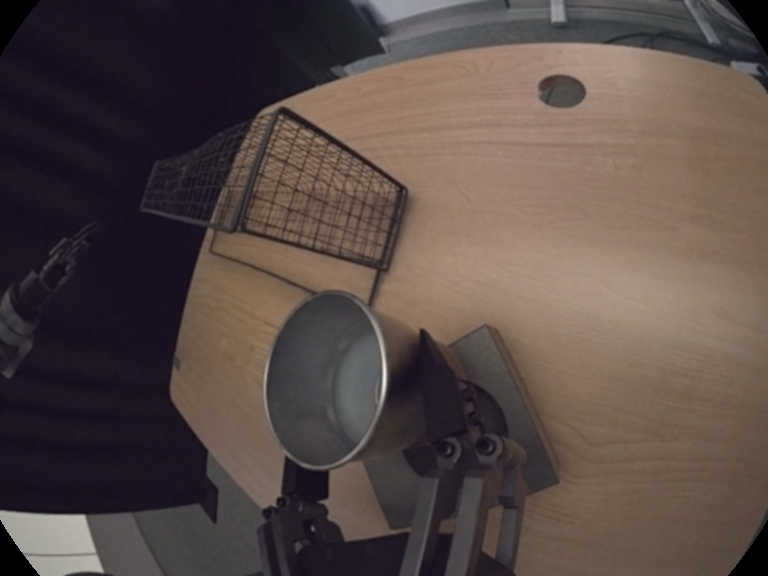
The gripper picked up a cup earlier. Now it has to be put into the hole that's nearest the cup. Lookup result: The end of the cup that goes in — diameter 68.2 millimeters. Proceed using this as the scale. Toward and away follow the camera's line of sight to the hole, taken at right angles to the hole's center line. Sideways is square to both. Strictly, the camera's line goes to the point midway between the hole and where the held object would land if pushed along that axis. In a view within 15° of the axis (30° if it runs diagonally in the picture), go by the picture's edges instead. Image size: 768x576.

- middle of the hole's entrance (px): (450, 435)
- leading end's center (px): (416, 391)
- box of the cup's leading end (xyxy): [373, 338, 467, 445]
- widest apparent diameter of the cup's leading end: 108 px
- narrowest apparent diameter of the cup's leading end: 94 px
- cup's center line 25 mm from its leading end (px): (393, 389)
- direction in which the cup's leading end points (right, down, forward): [0.60, 0.32, 0.73]
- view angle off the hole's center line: 22.8 degrees
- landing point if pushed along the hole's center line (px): (421, 390)
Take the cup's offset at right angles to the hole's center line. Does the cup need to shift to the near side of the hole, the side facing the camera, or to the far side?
near
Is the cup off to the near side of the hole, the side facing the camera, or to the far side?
far
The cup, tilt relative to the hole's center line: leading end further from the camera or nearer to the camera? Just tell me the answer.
nearer
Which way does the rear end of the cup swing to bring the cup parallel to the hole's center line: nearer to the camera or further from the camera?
nearer
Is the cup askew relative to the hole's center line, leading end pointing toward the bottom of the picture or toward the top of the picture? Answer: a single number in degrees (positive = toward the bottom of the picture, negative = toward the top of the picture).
8.7
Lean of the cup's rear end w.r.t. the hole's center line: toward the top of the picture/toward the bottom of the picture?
up
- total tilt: 9.1 degrees
